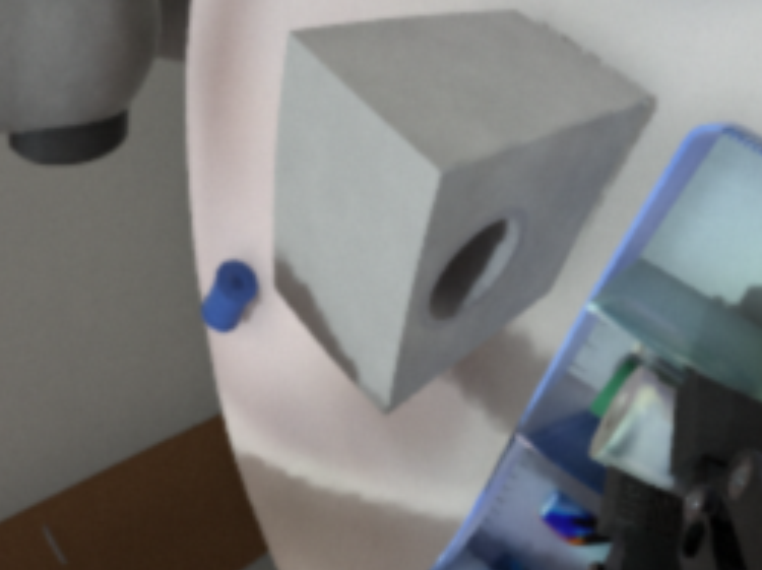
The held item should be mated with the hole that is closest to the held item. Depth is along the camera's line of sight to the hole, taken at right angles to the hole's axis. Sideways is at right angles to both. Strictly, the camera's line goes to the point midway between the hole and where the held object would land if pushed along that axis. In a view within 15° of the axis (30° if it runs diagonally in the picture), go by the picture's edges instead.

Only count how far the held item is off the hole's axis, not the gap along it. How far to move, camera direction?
5.0 mm toward the camera.
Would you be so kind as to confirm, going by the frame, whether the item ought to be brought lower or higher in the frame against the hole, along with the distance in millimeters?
Higher, 3.2 mm
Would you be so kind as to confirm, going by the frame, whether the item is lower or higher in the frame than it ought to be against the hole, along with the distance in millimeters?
Lower, 3.2 mm
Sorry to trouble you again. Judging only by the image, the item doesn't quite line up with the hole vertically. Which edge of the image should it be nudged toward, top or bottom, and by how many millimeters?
Top, 3.2 mm
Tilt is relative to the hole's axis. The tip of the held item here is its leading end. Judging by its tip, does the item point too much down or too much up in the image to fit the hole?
down
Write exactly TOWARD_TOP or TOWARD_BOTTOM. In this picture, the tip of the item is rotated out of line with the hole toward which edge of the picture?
TOWARD_BOTTOM
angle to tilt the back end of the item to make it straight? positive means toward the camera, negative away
+11°
